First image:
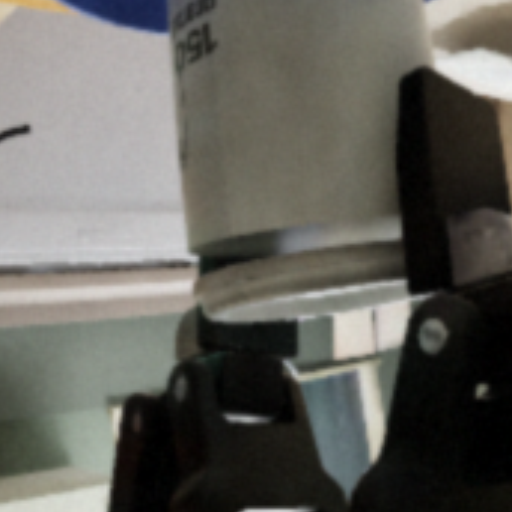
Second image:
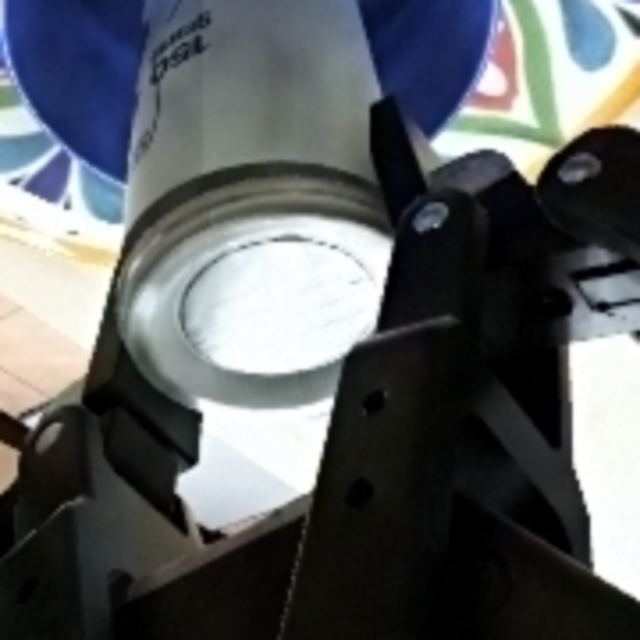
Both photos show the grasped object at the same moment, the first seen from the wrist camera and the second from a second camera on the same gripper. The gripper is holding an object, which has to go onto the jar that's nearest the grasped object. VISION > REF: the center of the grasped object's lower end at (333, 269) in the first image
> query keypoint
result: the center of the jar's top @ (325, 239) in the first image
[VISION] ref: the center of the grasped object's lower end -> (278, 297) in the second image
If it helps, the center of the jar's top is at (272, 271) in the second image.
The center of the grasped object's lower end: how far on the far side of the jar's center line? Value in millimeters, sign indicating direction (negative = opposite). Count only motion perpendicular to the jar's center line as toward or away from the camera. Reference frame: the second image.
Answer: 0
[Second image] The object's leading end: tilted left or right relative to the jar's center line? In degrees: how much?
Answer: Left, 2°
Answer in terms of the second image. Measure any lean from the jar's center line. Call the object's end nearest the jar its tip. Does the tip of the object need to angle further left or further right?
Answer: Further right
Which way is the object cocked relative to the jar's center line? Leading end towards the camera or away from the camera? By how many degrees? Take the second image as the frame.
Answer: Away, 5°
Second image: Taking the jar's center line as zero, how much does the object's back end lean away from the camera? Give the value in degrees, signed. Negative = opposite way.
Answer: -5
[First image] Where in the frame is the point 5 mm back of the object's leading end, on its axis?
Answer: (337, 297)
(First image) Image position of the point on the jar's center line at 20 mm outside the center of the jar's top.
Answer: (340, 349)
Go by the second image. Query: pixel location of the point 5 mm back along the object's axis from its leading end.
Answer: (281, 322)
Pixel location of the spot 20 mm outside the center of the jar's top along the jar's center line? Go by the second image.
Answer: (280, 381)
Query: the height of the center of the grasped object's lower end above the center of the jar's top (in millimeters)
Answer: 6 mm
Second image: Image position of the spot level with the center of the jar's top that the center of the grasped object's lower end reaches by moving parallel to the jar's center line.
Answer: (276, 269)
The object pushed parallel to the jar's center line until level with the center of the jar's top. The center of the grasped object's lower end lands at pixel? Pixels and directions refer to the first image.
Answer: (329, 238)
